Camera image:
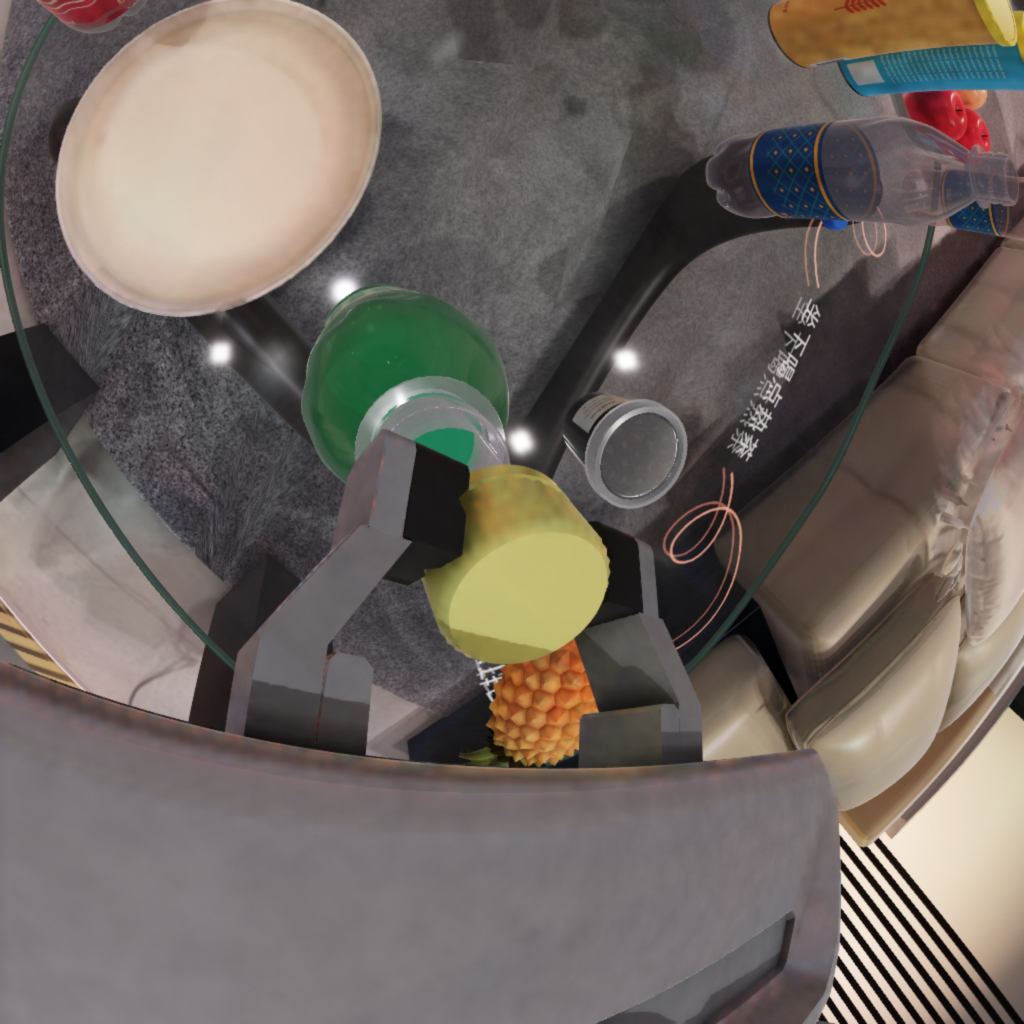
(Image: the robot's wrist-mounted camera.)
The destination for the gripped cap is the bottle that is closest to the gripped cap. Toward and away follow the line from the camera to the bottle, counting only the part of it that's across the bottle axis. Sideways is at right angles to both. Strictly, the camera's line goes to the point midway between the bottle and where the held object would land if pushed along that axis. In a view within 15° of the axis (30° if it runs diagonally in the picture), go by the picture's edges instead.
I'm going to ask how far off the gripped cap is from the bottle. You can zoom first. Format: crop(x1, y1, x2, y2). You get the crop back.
crop(230, 410, 610, 790)
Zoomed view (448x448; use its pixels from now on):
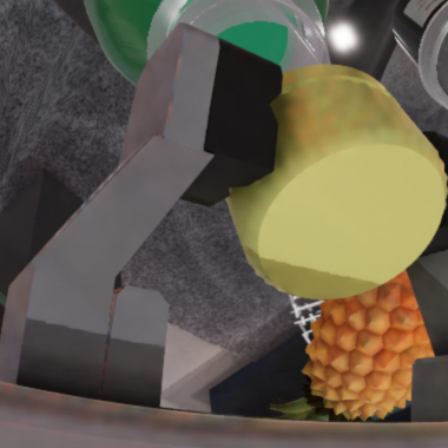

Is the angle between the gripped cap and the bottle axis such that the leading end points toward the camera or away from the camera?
toward

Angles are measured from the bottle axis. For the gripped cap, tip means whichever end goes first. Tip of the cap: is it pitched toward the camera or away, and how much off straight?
Toward, 4°

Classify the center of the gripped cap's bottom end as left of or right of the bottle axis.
right

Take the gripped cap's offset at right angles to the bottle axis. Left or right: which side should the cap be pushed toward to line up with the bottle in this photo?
left

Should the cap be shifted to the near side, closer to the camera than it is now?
Yes

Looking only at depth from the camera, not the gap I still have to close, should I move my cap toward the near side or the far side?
Toward the near side.
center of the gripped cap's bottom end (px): [312, 152]
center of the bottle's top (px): [255, 87]
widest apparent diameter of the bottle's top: 162 px
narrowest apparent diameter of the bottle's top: 145 px
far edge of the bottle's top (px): [288, 148]
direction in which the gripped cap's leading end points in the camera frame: [-0.33, -0.49, 0.81]
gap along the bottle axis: 5 mm
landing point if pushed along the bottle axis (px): [304, 138]
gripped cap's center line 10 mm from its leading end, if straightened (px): [331, 186]
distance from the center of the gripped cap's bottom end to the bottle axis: 13 mm
